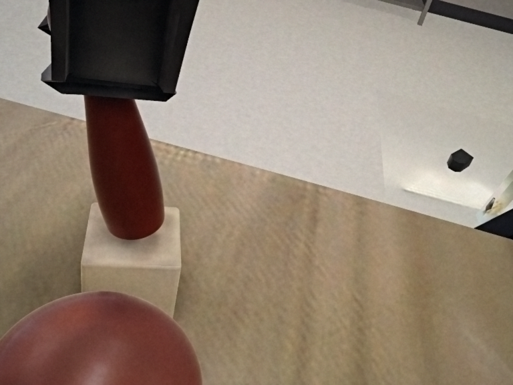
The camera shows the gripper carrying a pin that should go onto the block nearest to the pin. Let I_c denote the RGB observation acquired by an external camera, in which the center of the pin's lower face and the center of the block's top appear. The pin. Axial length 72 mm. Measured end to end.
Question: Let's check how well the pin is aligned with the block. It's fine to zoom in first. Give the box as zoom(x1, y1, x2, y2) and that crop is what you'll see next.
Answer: zoom(10, 60, 270, 320)
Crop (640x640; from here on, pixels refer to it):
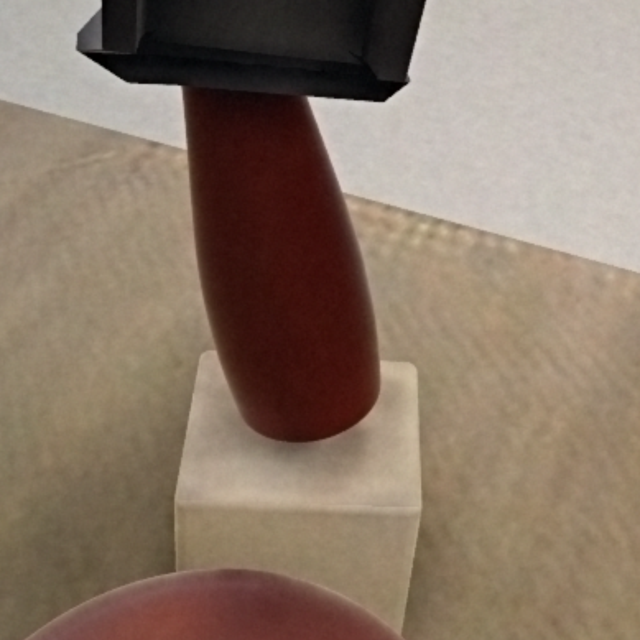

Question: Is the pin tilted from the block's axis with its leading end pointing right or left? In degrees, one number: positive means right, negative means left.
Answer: 12.0

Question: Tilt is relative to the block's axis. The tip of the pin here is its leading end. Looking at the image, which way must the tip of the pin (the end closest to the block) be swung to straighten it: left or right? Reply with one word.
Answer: left

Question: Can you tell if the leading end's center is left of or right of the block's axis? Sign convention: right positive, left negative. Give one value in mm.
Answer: 0.3

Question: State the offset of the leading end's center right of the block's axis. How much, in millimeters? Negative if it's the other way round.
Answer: 0.3

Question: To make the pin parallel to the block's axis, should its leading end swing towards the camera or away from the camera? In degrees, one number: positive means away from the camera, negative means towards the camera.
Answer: -1.8

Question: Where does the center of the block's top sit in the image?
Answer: (306, 421)

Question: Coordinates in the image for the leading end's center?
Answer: (310, 395)

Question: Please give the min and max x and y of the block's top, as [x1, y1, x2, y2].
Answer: [172, 344, 423, 506]

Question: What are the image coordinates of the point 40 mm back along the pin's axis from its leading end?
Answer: (249, 120)

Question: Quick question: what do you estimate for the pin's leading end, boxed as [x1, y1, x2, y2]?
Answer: [237, 348, 381, 447]

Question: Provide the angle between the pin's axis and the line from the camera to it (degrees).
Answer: 47.9 deg

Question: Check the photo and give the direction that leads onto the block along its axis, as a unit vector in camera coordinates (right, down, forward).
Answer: [-0.20, 0.78, 0.59]

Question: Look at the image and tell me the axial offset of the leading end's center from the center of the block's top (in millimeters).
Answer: 4.9 mm

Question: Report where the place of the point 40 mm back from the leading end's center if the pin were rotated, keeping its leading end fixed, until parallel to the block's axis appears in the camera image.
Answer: (331, 116)

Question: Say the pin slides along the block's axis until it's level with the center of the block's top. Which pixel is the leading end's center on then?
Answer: (308, 423)
